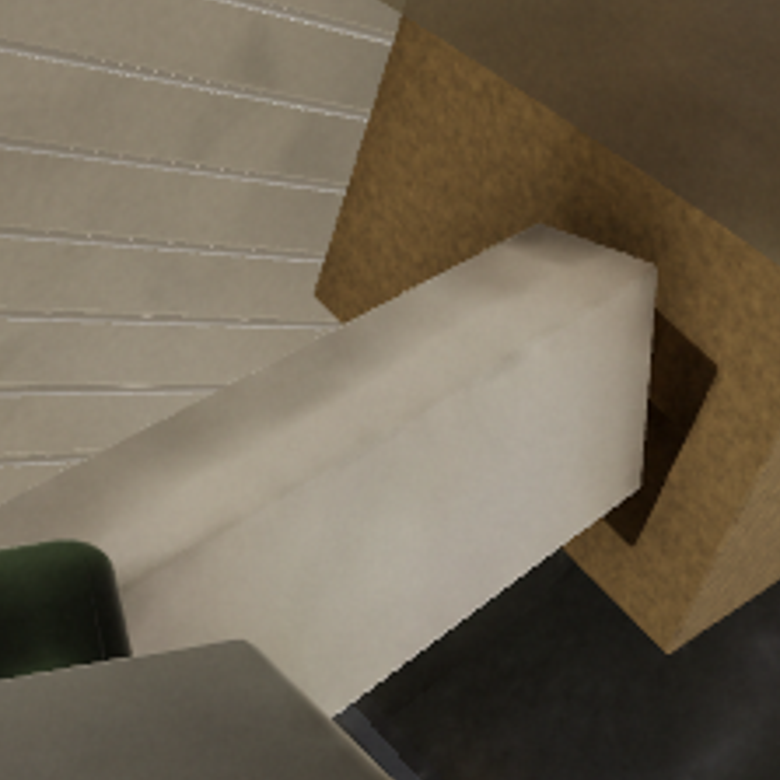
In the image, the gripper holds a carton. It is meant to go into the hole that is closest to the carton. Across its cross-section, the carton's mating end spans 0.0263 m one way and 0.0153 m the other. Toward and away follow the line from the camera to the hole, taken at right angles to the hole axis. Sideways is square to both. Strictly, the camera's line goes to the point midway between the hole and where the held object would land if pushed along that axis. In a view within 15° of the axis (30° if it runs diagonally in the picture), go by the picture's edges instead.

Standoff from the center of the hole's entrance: 1.6 mm
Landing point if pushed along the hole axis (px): [601, 349]
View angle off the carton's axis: 43 degrees
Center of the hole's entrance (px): [620, 409]
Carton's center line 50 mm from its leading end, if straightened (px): [194, 548]
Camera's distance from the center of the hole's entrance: 21.4 cm
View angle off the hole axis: 49 degrees
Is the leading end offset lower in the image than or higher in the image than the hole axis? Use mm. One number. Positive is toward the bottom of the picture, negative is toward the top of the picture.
-6.4
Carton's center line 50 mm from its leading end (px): [243, 574]
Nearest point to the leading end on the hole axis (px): [610, 414]
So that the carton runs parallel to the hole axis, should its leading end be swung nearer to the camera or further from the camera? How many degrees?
Nearer, 5 degrees
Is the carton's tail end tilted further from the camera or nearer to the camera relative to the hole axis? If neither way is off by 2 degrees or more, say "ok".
Nearer
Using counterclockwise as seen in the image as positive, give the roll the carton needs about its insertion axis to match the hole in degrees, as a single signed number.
-20
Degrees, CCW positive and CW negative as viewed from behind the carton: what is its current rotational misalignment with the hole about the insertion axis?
20°
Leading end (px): [591, 354]
